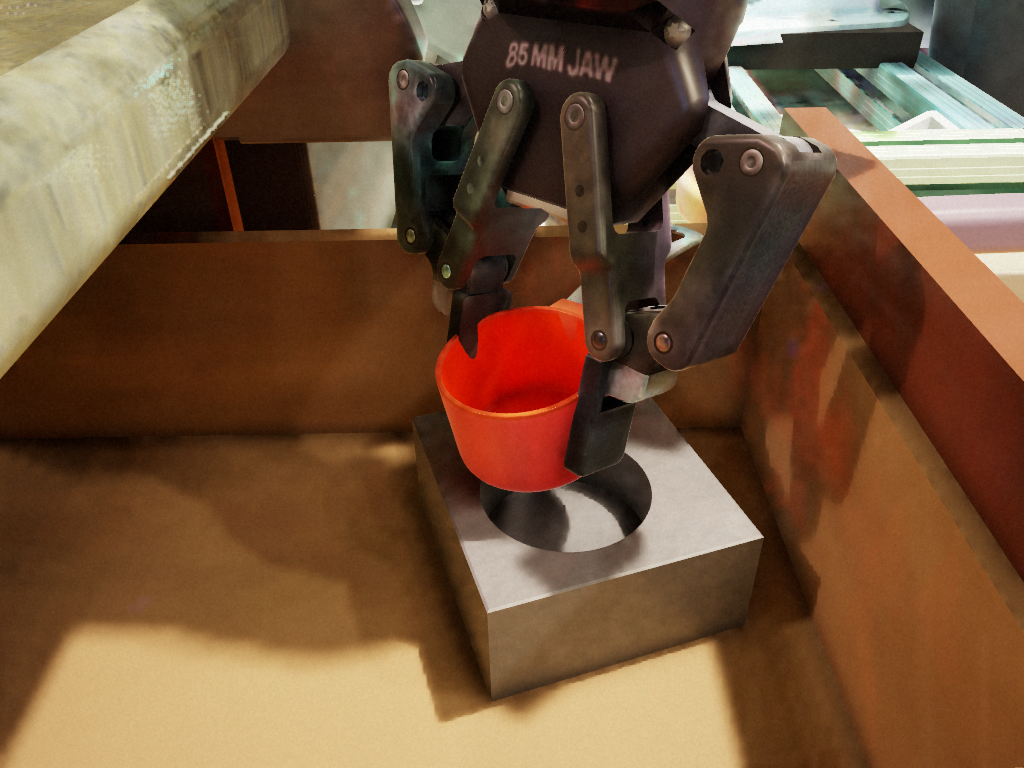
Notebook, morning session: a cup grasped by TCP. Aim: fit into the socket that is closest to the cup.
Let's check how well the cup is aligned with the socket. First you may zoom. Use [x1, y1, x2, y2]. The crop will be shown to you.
[360, 330, 720, 690]
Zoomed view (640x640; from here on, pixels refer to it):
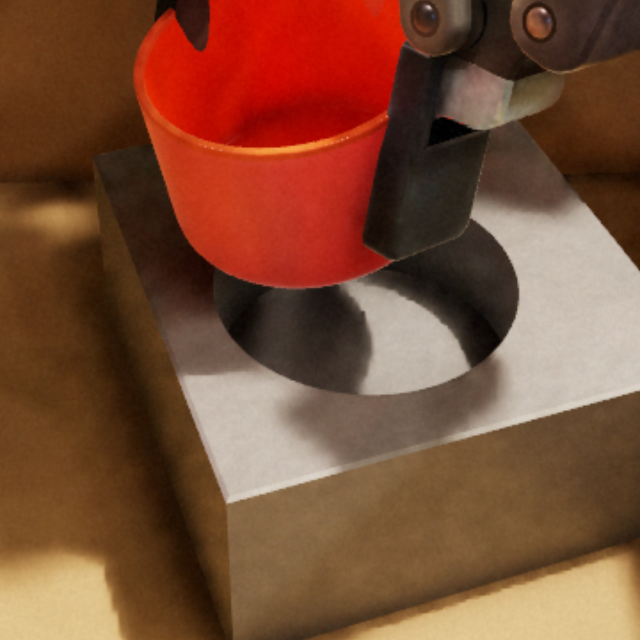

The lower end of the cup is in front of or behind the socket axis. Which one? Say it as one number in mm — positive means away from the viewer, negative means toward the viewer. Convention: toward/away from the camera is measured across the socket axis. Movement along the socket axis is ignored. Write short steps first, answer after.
Leading end at [314, 195], socket at [365, 282]
Gap along the axis ≈ 9.6 mm
Pushed straight in, it lands at [314, 234]
Its miss has a component of 46.4 px away from the viewer
Scale that way ≈ 3.59 px/mm
Offset = 46.4 / 3.59 = 12.9 mm
So: 12.9

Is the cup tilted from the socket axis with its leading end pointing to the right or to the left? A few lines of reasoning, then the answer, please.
Leading end at [314, 195]
30 mm back along its center line: [290, 71]
If it were straight, that would be at [314, 60]
The difference has a component of 23.9 px to the left
At about 5.78 px/mm, that's 23.9 / 5.78 = 4.1 mm
Its back end leans asin(4.1 / 30) = 8° that way, so its leading end points to the right
So: Right

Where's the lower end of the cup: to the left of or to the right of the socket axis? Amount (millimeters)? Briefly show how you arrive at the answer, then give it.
Leading end at [314, 195], socket at [365, 282]
Gap along the axis ≈ 9.6 mm
Pushed straight in, it lands at [314, 234]
Its miss has a component of 51.4 px to the left
Scale that way ≈ 5.4 px/mm
Offset = 51.4 / 5.4 = 9.5 mm
So: Left, 9.5 mm

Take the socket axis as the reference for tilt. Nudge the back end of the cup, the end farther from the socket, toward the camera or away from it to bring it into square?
Away from it

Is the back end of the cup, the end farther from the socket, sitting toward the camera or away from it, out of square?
Toward the camera

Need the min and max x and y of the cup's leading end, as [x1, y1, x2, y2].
[187, 109, 445, 294]

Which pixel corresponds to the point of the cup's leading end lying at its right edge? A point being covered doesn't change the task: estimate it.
[445, 184]

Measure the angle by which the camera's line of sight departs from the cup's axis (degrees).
46 degrees

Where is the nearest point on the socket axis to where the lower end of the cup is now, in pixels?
[366, 242]
